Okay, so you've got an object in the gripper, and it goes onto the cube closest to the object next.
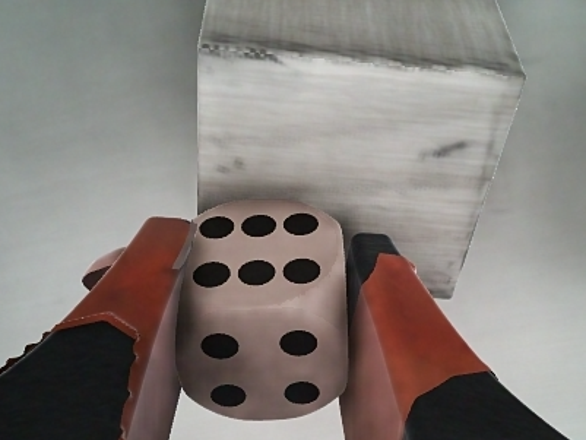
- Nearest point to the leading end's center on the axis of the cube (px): (343, 196)
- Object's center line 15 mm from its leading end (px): (264, 317)
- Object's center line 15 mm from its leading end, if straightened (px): (263, 319)
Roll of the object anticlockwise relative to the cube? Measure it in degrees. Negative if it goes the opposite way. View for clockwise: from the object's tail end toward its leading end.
+7.9
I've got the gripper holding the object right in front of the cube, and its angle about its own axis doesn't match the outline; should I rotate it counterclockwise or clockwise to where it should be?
Rotate it 7.9° clockwise.
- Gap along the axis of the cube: 1 mm
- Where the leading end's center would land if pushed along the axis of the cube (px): (266, 253)
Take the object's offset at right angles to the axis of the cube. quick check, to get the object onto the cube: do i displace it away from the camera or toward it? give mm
toward the camera, 13 mm
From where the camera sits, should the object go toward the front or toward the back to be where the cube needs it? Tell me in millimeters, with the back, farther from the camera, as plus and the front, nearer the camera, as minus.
-13 mm
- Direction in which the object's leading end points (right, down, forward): [-0.02, -0.68, 0.73]
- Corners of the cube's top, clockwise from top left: (195, 46), (530, 76), (453, 302), (196, 285)
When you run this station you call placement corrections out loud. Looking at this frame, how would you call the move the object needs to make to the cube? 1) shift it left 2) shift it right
2
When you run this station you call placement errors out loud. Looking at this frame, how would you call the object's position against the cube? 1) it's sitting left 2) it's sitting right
1
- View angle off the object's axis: 41.2°
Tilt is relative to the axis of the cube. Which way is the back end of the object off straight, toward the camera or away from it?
Toward the camera, by 2.2°.
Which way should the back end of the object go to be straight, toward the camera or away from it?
Away from the camera, by 2.2°.
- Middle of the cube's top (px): (343, 193)
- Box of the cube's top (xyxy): [195, 46, 530, 302]
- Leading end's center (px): (266, 256)
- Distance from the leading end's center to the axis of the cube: 19 mm
